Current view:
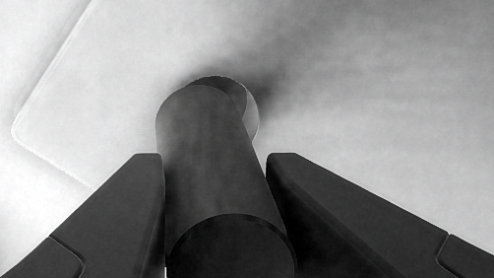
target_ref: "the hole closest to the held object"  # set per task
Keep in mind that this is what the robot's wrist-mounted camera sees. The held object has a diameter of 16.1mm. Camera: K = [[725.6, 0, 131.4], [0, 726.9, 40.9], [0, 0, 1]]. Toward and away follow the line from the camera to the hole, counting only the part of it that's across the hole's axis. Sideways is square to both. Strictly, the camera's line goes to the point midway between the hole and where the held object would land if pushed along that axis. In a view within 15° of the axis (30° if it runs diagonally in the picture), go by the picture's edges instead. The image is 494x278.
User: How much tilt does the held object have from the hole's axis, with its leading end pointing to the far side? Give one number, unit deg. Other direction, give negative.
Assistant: -4
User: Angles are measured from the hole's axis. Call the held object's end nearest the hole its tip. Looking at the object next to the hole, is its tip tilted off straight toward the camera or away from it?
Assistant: Its tip is tilted off toward the camera.
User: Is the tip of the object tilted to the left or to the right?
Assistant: The tip is tilted to the right.
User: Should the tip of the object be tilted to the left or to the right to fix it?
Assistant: The tip should be tilted to the left.
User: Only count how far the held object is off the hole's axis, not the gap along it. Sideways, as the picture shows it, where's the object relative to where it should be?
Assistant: Too far left
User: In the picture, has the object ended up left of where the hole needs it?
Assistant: Yes
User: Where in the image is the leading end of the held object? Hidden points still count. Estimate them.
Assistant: (197, 124)
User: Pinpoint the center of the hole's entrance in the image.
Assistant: (214, 119)
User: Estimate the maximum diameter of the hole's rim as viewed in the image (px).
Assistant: 89 px
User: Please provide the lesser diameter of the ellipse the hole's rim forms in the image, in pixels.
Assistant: 84 px
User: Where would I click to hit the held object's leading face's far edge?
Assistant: (211, 162)
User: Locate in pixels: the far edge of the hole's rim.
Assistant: (228, 159)
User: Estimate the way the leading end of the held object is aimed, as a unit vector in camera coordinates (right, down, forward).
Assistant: [0.00, -0.26, 0.97]
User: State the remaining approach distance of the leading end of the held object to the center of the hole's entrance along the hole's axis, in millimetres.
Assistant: 2 mm
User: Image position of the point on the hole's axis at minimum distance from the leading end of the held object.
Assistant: (215, 122)
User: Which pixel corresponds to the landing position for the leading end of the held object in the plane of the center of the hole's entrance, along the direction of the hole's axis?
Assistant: (196, 121)
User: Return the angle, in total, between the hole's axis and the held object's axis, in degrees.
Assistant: 5°
